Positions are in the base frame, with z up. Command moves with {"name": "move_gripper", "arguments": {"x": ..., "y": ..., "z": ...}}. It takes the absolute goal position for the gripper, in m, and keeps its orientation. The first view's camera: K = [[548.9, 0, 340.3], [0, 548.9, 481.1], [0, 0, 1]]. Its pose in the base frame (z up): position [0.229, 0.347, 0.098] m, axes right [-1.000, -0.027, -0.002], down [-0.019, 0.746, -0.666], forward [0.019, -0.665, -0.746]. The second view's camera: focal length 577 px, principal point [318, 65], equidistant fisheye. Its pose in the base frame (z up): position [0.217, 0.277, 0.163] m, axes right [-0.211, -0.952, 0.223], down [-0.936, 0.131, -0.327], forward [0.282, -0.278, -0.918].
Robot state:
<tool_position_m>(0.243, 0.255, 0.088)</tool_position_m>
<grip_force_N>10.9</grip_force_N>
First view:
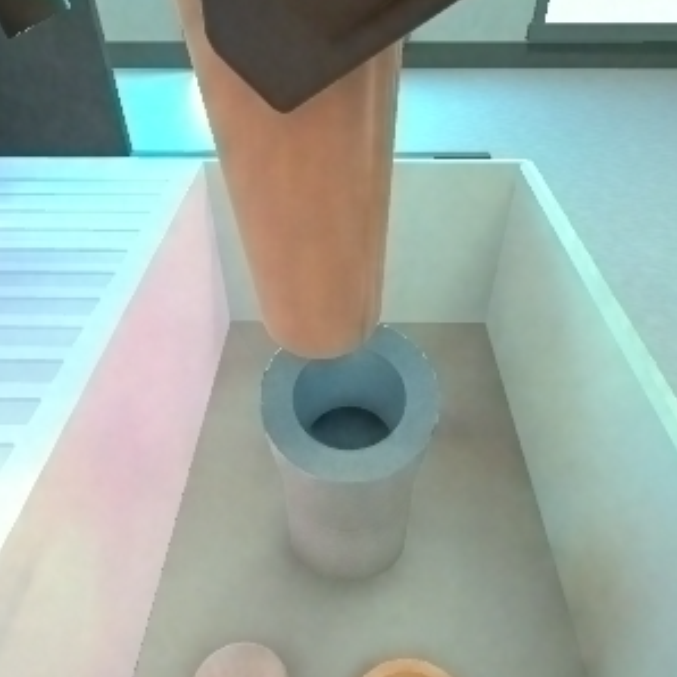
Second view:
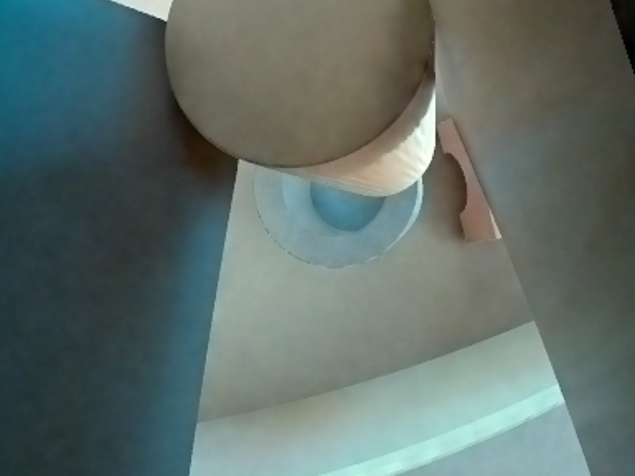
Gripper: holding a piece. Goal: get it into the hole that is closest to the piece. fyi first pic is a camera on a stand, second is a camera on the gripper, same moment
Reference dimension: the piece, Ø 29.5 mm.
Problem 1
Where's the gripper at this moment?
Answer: (0.243, 0.255, 0.088)

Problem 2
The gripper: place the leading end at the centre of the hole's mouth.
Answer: {"name": "move_gripper", "arguments": {"x": 0.236, "y": 0.262, "z": 0.066}}

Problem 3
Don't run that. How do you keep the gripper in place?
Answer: {"name": "move_gripper", "arguments": {"x": 0.243, "y": 0.255, "z": 0.088}}
